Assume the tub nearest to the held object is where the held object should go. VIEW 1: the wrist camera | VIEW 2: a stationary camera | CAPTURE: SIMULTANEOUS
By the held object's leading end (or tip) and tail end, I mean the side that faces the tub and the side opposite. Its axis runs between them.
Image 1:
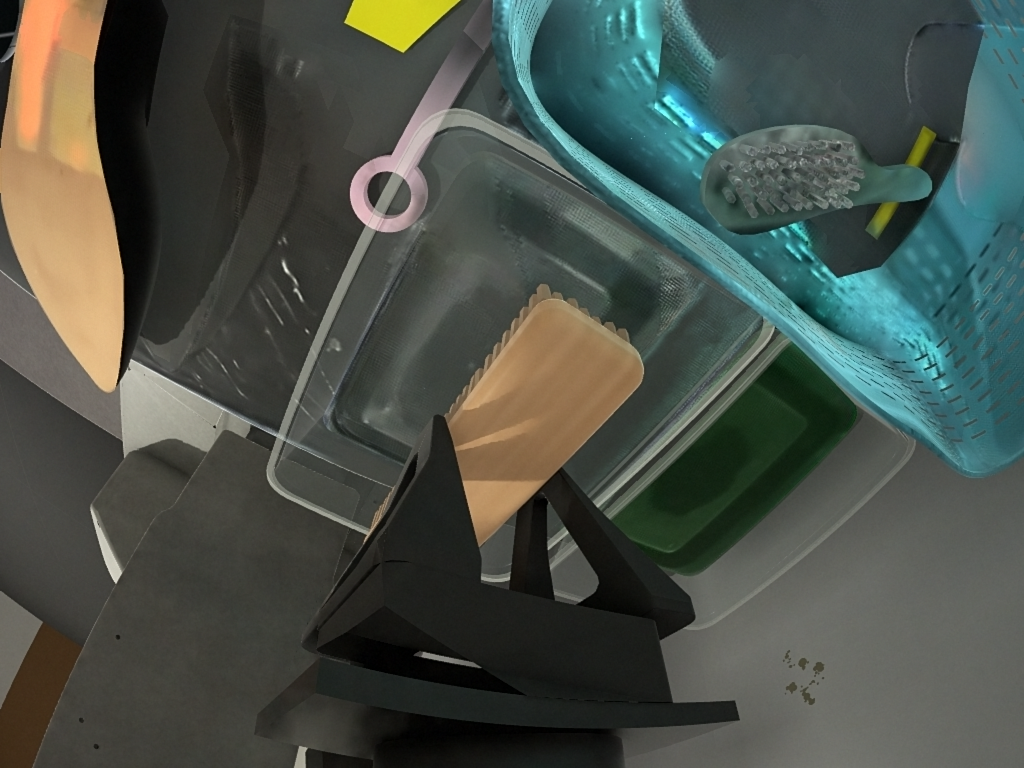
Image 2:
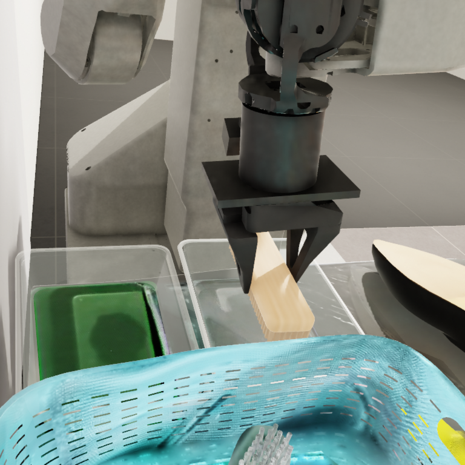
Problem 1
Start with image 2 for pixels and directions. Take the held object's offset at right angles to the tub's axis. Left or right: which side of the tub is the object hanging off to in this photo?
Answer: left
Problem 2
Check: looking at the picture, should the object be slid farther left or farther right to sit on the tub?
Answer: Farther right
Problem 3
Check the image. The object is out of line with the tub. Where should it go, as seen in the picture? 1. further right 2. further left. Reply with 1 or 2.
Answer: 1
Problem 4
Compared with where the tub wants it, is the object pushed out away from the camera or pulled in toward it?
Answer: Pushed out
